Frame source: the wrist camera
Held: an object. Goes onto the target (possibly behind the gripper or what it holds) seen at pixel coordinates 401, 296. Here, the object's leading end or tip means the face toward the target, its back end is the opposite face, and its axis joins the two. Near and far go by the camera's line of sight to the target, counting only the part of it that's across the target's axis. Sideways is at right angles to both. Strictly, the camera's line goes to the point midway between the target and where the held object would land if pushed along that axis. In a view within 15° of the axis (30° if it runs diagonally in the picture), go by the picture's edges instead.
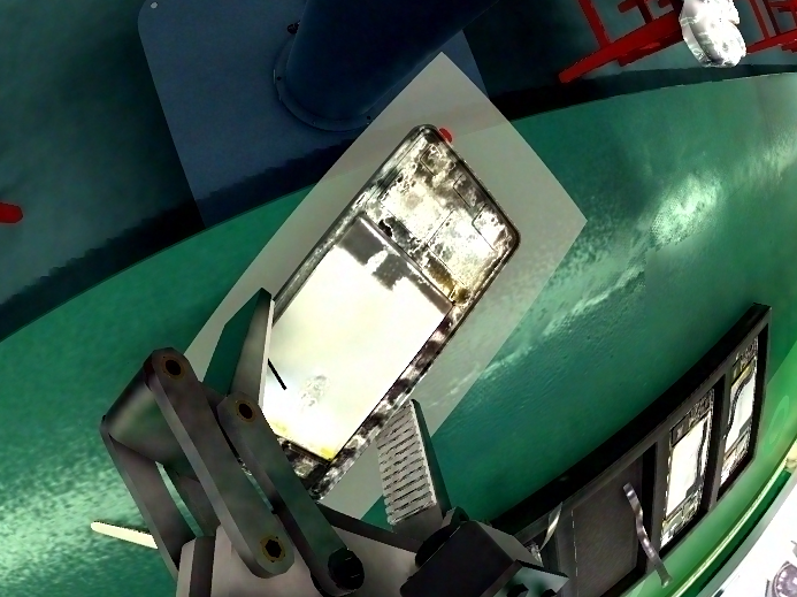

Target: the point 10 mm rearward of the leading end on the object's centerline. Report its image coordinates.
[376, 327]

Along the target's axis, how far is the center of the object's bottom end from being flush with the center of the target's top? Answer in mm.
10.2 mm

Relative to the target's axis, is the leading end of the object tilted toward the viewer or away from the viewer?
Toward

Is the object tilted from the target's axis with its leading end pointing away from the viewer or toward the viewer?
Toward

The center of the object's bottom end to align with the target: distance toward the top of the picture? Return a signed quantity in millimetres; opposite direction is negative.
16.0

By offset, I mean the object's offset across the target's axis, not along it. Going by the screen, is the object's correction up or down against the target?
The correction is up on the screen.

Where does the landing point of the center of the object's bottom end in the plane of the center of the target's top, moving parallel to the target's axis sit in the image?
[359, 315]

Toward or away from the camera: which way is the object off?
Toward the camera

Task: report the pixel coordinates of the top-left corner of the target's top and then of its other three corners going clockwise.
[442, 50], [587, 221], [357, 522], [151, 399]

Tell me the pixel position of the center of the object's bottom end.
[365, 320]

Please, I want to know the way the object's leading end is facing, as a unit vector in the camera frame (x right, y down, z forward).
[-0.40, -0.29, 0.87]

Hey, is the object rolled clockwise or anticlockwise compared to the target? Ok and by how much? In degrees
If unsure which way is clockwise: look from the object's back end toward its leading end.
0.9° anticlockwise

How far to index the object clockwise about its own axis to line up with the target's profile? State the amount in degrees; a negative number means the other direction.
0.9

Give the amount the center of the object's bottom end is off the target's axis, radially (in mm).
21.1
